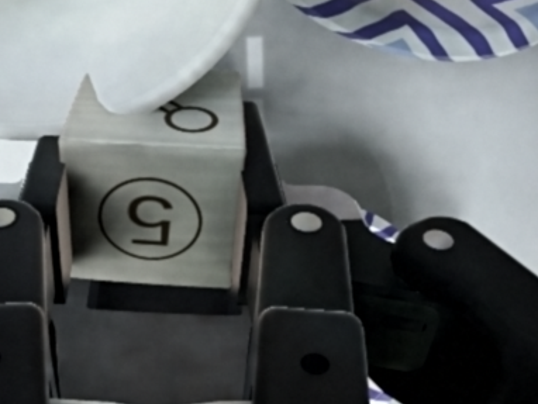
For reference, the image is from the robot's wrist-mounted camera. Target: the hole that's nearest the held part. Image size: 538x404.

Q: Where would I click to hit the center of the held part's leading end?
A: [155, 234]
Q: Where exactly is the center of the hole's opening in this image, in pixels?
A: [165, 263]
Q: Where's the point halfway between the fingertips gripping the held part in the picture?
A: [155, 142]
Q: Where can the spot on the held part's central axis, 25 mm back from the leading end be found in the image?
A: [157, 127]
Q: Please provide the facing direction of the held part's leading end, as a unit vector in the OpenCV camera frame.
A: [-0.03, 0.90, 0.43]
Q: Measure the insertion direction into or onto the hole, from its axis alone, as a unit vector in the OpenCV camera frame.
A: [-0.05, 0.91, 0.42]
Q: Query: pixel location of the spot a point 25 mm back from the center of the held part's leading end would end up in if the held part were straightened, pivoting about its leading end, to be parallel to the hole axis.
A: [160, 126]
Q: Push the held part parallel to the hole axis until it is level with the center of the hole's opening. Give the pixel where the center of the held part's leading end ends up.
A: [152, 284]
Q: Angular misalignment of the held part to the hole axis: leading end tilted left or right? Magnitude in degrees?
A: Right, 1°
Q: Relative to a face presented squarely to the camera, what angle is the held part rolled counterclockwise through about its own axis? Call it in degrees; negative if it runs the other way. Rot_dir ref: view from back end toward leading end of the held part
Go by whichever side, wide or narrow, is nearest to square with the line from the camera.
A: -4
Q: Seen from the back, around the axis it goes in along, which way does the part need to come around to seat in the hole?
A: Counterclockwise
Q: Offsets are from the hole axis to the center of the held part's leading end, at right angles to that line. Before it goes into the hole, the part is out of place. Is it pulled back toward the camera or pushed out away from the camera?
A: Pulled back
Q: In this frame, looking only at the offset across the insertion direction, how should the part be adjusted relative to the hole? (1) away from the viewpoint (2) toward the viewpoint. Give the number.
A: 1
